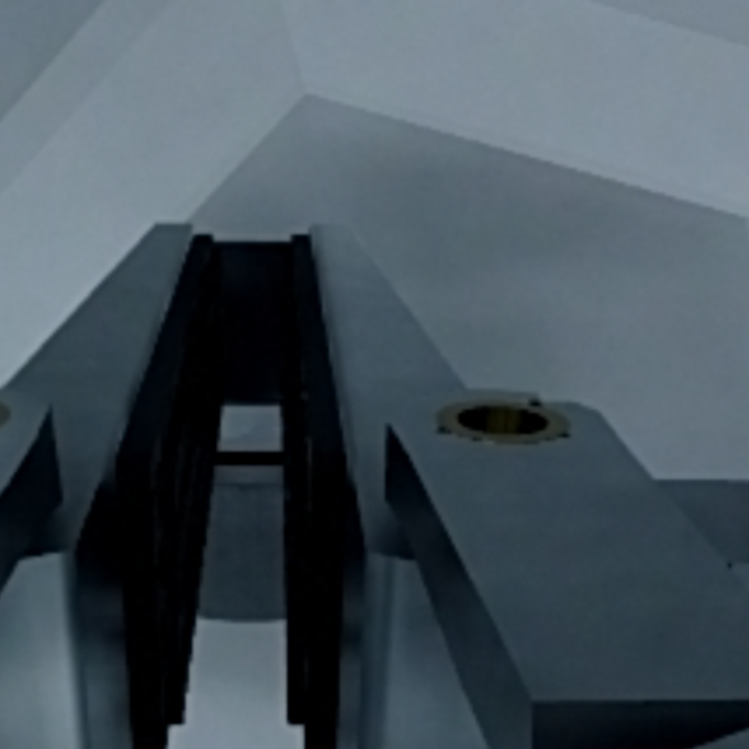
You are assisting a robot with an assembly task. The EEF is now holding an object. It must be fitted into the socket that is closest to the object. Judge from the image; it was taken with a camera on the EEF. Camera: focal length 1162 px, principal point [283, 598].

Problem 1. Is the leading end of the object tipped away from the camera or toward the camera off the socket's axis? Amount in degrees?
Toward, 11 degrees
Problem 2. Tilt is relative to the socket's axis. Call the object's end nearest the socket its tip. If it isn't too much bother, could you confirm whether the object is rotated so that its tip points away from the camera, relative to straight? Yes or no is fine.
No
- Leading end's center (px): [253, 405]
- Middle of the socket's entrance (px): [253, 458]
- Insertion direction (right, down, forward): [0.00, 0.95, 0.32]
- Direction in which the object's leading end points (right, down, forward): [0.00, 0.99, 0.14]
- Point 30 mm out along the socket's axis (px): [250, 205]
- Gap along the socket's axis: 7.1 mm
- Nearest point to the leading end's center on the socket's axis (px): [252, 401]
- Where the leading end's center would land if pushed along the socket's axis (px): [254, 463]
